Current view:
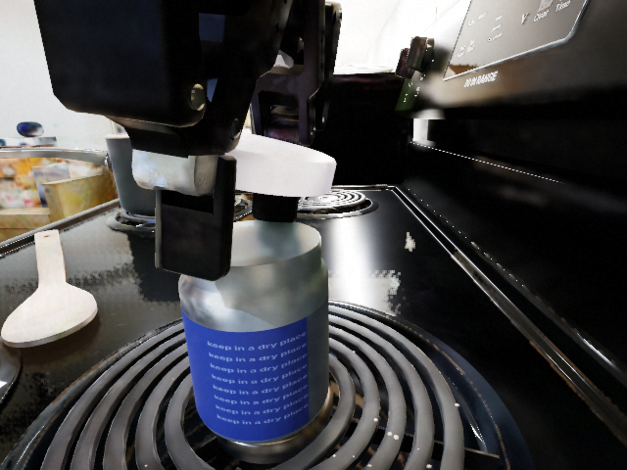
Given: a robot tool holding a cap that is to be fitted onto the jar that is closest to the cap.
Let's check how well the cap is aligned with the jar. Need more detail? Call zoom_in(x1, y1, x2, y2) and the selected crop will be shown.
zoom_in(50, 80, 320, 350)
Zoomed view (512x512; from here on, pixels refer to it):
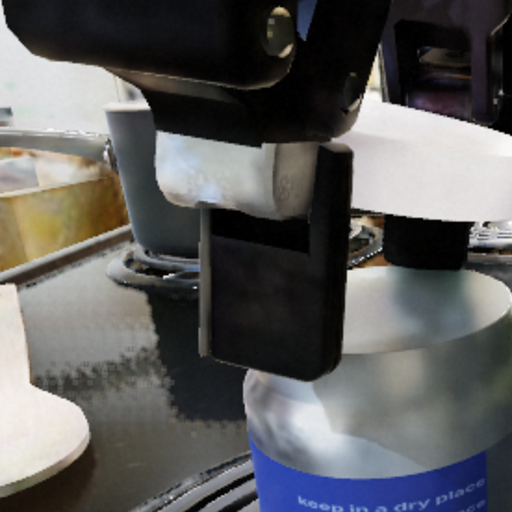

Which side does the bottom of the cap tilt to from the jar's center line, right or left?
Left

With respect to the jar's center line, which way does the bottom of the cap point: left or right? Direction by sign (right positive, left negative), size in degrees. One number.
-14

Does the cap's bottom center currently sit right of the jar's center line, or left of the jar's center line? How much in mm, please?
0.2 mm left

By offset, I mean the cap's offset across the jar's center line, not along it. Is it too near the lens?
Yes

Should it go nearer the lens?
No

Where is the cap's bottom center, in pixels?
(371, 172)

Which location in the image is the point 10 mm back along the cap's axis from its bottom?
(379, 122)

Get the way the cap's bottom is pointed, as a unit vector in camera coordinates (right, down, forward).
[-0.21, 0.93, 0.31]

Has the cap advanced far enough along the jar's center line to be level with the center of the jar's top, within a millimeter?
No

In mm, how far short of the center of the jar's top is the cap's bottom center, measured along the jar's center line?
29.1 mm

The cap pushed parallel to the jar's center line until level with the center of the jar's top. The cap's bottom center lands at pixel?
(384, 309)

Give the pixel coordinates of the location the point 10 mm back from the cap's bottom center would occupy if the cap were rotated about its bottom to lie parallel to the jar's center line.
(367, 121)

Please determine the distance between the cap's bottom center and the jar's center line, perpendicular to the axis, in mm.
6.7
